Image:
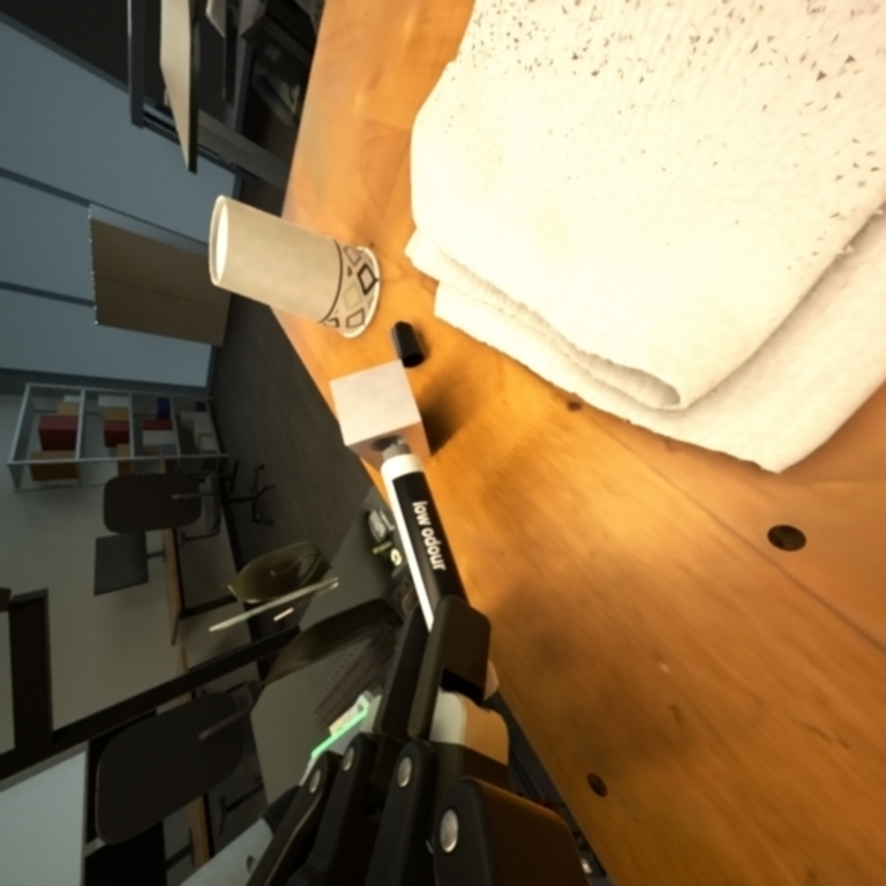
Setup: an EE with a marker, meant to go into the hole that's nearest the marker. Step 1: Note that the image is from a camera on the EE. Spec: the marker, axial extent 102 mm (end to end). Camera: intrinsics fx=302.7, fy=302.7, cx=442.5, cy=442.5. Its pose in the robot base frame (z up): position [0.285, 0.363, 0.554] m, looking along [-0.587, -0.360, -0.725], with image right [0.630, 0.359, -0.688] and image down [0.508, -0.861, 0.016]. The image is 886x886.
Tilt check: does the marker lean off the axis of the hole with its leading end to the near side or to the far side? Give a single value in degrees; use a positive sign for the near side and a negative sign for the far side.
-6
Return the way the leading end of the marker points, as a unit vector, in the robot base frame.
[-0.87, 0.49, -0.05]
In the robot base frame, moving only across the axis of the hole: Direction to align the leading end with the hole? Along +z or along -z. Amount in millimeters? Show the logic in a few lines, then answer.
Move right ≈ -3.0 mm, along [0.36, 0.53, -0.77]
Move to the far side ≈ 5.9 mm, along [-0.43, -0.64, -0.63]
z: -3.0 × -0.77 + 5.9 × -0.63 = -1.4 mm
So: -z, 1.4 mm
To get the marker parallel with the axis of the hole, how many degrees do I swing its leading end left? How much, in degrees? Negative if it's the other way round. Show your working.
Leading end at (394, 442)
50 mm back along its center line: (427, 546)
If it were straight, that would be at (425, 547)
The difference has a component of 1.7 px right
At about 2.39 px/mm, that's 1.7 / 2.39 = 0.7 mm
Its tail end leans asin(0.7 / 50) = 1° that way, so its leading end points left
So: -1
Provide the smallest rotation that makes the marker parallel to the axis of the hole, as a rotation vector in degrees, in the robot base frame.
[2, 2, -5]
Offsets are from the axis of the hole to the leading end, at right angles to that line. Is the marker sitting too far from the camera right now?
No
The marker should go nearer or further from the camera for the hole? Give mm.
Further, 5.9 mm.
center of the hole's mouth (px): (387, 443)
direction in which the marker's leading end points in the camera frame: [-0.34, -0.86, 0.37]
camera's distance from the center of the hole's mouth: 15.3 cm
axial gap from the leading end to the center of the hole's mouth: 2.6 mm
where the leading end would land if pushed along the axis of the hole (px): (392, 437)
